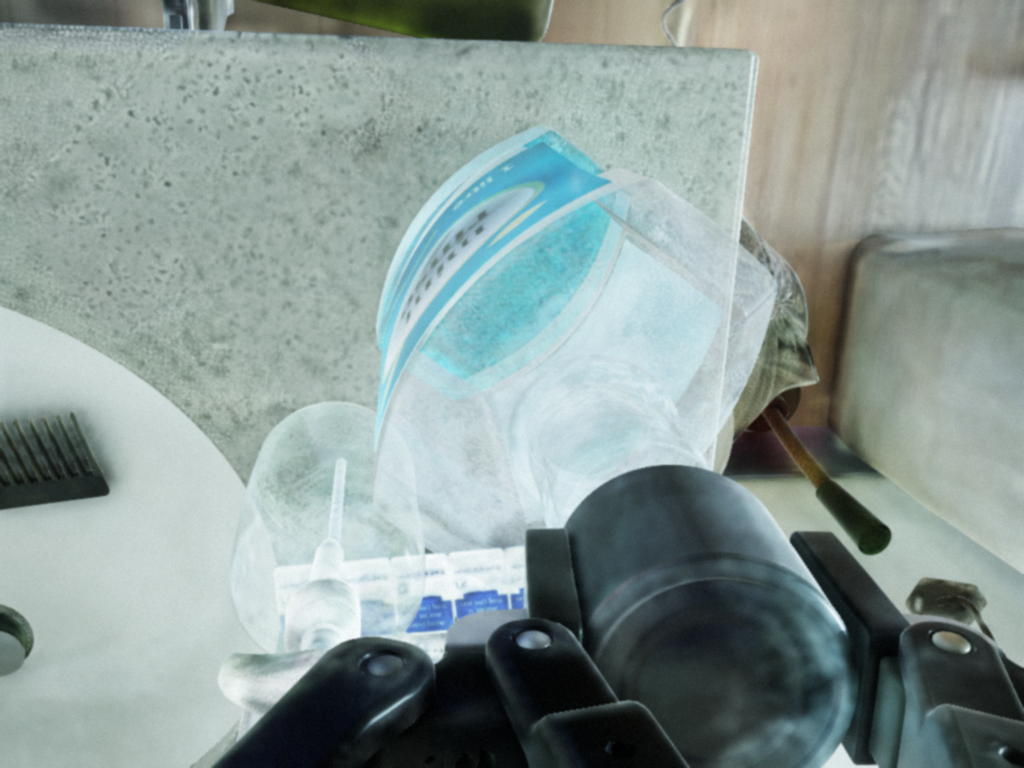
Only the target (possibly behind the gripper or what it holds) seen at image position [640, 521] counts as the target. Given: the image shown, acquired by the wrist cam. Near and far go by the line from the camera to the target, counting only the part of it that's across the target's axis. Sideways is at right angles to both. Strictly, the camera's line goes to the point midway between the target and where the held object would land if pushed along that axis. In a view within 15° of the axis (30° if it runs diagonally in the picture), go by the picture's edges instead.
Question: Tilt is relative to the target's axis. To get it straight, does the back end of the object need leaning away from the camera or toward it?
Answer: Away from the camera
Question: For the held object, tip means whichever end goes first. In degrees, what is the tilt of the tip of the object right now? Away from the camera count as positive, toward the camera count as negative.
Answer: +11°
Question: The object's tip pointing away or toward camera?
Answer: away
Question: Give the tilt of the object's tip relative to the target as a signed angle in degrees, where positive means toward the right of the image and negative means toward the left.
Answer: +3°
